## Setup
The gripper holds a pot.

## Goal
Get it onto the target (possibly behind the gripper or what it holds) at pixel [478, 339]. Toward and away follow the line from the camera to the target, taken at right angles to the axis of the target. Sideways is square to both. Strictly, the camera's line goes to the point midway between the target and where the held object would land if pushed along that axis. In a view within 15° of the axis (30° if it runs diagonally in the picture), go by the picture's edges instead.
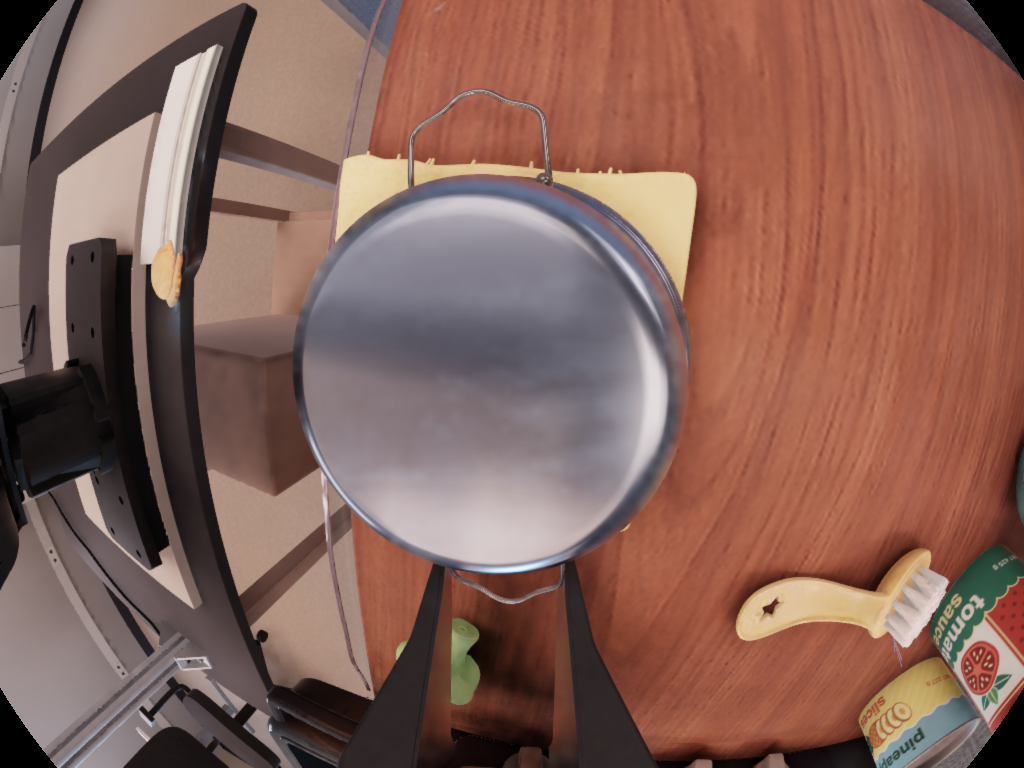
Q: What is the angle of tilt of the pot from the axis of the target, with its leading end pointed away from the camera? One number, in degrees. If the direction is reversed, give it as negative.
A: -1
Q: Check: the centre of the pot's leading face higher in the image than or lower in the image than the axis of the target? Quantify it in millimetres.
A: Lower, 9 mm
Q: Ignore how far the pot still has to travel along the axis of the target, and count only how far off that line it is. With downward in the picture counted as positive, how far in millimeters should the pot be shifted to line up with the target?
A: -9 mm
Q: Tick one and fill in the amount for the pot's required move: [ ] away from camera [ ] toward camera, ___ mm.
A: Away from camera, 1 mm
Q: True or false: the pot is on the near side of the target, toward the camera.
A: True
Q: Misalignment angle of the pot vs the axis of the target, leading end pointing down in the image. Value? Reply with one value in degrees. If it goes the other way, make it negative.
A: -1
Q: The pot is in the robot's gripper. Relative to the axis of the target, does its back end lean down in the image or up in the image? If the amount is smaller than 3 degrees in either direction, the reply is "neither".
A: neither
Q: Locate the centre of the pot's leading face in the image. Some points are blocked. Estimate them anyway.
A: x=496, y=369
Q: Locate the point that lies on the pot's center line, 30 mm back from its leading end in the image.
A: x=457, y=400
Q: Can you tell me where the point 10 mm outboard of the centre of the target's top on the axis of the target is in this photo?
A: x=467, y=343
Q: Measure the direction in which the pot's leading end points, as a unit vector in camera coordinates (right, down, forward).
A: [0.21, -0.23, 0.95]
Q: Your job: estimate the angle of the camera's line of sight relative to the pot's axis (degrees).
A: 19 degrees
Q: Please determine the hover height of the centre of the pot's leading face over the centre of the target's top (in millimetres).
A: 4 mm
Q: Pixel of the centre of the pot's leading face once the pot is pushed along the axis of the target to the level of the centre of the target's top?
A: x=500, y=366
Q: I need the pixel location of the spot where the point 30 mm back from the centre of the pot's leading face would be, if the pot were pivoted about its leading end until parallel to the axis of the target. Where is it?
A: x=460, y=397
